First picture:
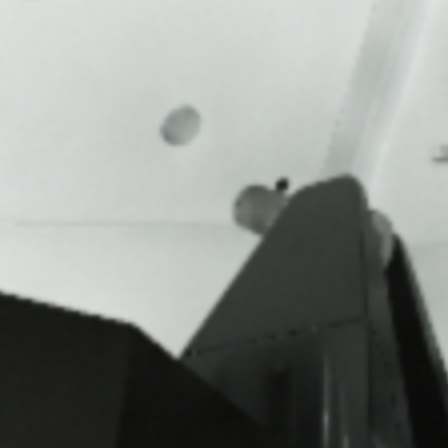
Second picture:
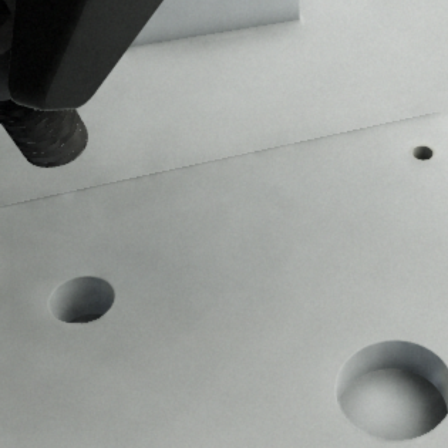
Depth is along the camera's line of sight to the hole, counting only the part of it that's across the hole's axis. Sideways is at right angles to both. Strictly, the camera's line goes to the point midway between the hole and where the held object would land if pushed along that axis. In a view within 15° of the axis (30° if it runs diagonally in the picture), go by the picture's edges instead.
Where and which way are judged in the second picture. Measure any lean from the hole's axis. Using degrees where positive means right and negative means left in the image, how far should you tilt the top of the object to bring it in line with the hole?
11.3°
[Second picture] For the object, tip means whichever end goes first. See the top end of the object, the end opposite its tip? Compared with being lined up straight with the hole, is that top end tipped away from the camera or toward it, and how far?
Toward the camera, 14.5 degrees.
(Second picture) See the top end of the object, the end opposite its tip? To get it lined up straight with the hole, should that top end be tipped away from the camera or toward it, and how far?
Away from the camera, 14.5 degrees.
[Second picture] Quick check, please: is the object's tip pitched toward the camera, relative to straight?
No
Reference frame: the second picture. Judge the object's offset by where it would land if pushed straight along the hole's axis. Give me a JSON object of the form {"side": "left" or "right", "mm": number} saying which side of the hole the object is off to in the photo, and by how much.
{"side": "right", "mm": 0.8}
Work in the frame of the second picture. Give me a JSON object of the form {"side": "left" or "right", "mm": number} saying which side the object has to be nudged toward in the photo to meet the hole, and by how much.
{"side": "left", "mm": 0.8}
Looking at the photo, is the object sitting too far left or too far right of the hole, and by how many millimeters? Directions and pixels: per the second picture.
Too far right, 0.8 mm
